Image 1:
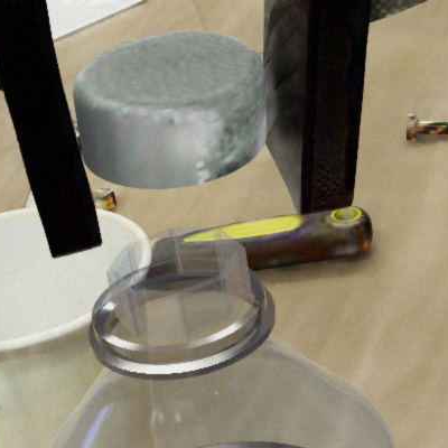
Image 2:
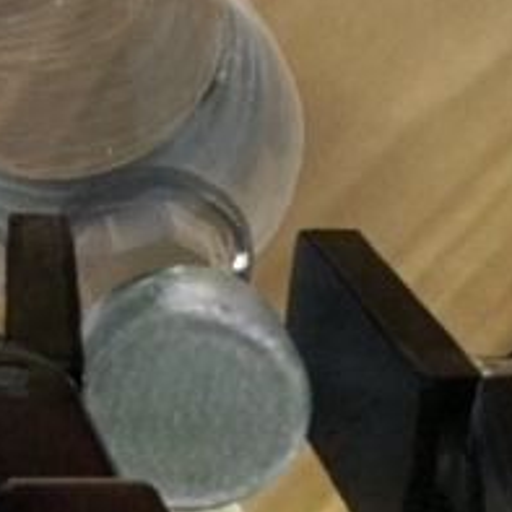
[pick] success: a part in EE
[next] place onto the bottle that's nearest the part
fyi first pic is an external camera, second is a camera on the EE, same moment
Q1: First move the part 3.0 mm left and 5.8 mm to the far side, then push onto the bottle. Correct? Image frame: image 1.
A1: No. Swing the part's back end 3° left and 4° to the far side, pivoting on its leading end. Then make that move, and push it straight on.
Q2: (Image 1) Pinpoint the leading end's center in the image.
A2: (173, 141)
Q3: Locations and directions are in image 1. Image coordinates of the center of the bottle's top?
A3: (174, 260)
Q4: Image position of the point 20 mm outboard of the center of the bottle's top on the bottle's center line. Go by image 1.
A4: (152, 141)
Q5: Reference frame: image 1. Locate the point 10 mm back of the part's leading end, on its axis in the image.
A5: (165, 74)
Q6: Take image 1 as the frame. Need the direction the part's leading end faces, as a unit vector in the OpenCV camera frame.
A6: [0.17, 0.78, 0.60]
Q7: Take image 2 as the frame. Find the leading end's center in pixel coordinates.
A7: (179, 366)
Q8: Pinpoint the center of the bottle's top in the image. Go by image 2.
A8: (158, 301)
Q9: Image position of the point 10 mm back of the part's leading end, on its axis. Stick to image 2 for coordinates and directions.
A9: (195, 417)
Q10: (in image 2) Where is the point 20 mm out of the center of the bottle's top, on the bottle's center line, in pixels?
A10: (190, 398)
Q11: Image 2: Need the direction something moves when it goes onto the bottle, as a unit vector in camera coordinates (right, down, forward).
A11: [-0.06, -0.42, 0.91]
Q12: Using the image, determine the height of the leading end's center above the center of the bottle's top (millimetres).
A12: 21.9
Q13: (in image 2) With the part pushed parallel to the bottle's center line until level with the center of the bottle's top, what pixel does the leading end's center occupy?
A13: (145, 262)
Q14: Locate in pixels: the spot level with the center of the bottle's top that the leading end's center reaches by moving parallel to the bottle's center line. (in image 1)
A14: (197, 275)
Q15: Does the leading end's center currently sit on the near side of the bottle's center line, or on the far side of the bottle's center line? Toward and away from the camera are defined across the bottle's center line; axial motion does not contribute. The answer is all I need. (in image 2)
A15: Near side
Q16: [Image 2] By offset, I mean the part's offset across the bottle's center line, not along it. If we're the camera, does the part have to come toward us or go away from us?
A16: away from us
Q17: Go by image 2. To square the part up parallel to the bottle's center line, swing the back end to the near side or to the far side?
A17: Far side
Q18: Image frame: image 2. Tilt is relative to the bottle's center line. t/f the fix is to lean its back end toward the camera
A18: false
